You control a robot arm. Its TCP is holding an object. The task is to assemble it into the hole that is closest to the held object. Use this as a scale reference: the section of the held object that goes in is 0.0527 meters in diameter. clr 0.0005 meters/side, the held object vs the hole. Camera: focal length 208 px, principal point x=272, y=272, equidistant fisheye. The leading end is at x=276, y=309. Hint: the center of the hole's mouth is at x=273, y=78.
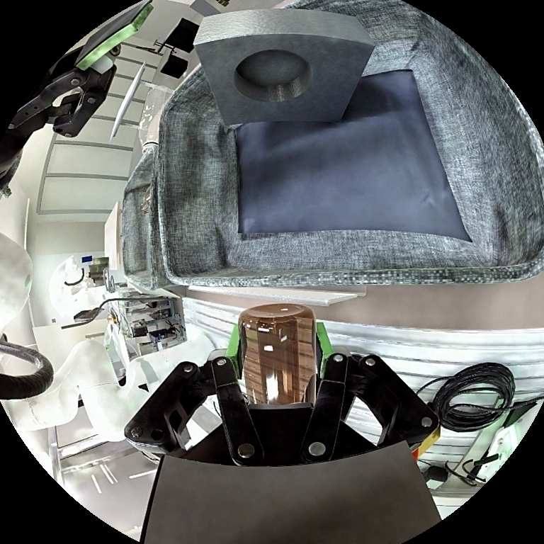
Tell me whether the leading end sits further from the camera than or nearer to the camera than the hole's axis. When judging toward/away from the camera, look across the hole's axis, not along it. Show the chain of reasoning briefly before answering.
Leading end at x=276, y=309, hole at x=273, y=78
Gap along the axis ≈ 156.7 mm
Pushed straight in, it lands at x=264, y=105
Its miss has a component of 26.0 px further from the camera
Scale that way ≈ 0.87 px/mm
Offset = 26.0 / 0.87 = 29.9 mm
Answer: further
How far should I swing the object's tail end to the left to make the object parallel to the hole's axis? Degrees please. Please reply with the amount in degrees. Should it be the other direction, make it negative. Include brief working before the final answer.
Leading end at x=276, y=309
50 mm back along its center line: x=280, y=374
If it were straight, that would be at x=279, y=374
The difference has a component of 0.8 px to the right
At about 1.38 px/mm, that's 0.8 / 1.38 = 0.6 mm
Its tail end leans asin(0.6 / 50) = 1° that way, so its leading end points to the left
Answer: +1
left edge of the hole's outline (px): x=233, y=82
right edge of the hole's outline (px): x=312, y=78
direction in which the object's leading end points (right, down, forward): [-0.07, -1.00, -0.04]
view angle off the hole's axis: 40°
